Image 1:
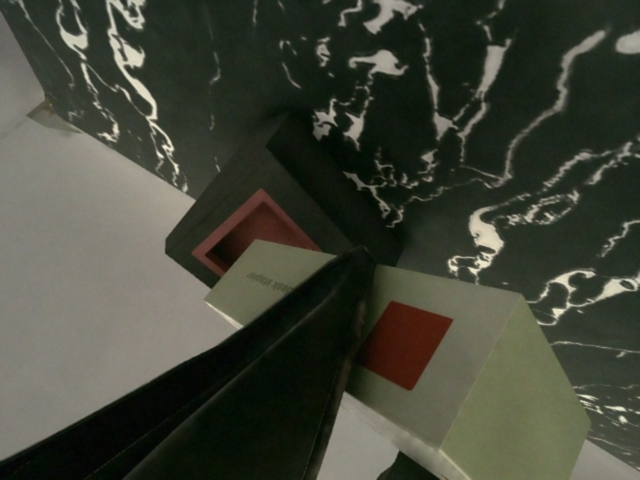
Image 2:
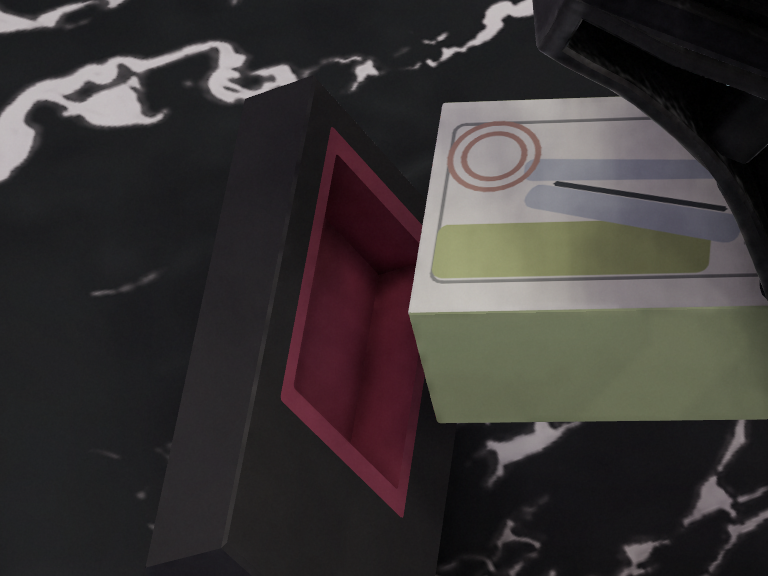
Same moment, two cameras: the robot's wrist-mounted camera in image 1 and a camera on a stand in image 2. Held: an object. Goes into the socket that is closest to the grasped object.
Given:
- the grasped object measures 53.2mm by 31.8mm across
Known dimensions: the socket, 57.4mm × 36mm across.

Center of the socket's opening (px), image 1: (275, 266)
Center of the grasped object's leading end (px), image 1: (271, 307)
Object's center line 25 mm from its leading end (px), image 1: (303, 322)
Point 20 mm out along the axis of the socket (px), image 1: (286, 286)
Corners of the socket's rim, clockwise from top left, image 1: (203, 255), (263, 199), (337, 275), (286, 322)
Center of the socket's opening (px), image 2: (366, 319)
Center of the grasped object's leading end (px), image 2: (439, 261)
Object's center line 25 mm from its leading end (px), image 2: (570, 258)
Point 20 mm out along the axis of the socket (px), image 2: (453, 294)
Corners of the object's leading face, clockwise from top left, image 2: (441, 101), (468, 215), (436, 424), (407, 312)
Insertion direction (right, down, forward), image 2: [-0.83, 0.25, 0.50]
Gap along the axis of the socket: 23 mm
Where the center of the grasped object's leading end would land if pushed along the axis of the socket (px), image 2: (337, 292)
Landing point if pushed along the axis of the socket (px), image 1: (261, 281)

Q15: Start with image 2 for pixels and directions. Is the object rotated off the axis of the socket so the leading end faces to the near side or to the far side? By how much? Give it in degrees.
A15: 17 degrees to the near side

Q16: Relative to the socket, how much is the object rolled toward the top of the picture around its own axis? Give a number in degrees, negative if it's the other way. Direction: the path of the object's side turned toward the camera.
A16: 3

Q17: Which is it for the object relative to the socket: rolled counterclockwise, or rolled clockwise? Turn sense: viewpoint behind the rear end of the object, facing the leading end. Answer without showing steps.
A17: Clockwise

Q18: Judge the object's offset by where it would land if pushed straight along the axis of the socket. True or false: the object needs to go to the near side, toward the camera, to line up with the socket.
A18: False

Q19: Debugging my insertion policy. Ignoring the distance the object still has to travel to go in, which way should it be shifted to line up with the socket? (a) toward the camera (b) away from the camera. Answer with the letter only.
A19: b

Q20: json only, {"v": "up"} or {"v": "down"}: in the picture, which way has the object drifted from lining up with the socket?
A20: {"v": "up"}

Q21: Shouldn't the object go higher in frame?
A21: No

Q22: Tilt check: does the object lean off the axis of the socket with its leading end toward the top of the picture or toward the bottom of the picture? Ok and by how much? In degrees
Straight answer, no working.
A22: 15 degrees up

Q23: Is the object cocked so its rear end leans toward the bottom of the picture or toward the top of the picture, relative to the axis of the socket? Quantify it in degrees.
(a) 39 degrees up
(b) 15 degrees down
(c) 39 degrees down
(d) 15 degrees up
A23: b
